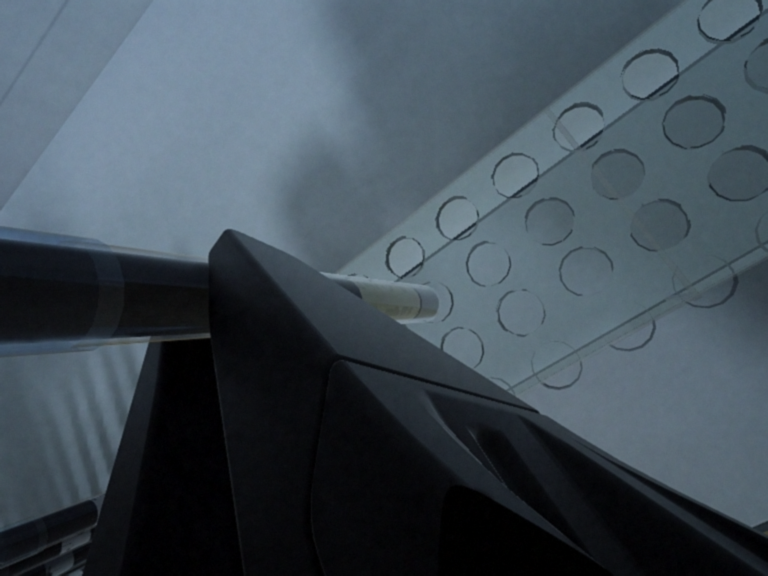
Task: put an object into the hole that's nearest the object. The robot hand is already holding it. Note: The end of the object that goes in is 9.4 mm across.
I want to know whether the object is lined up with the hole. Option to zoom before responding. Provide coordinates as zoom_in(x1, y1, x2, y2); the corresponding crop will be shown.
zoom_in(350, 230, 490, 370)
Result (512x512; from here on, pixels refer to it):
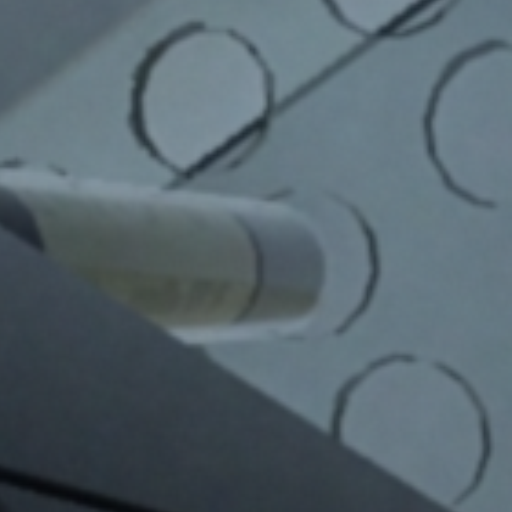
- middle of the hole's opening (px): (298, 264)
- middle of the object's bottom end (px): (269, 270)
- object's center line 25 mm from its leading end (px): (113, 265)
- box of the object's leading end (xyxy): [208, 203, 332, 336]
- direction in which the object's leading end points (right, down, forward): [0.44, 0.04, 0.90]
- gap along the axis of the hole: 10.6 mm
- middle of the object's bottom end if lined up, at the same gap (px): (248, 264)
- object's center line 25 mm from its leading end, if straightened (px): (114, 270)
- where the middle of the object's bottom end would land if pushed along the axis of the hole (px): (319, 270)

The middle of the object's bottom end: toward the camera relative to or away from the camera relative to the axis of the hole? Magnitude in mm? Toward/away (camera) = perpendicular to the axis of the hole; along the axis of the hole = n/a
toward, 1.6 mm

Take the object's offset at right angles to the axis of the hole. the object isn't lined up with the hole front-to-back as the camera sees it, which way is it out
forward, toward the camera
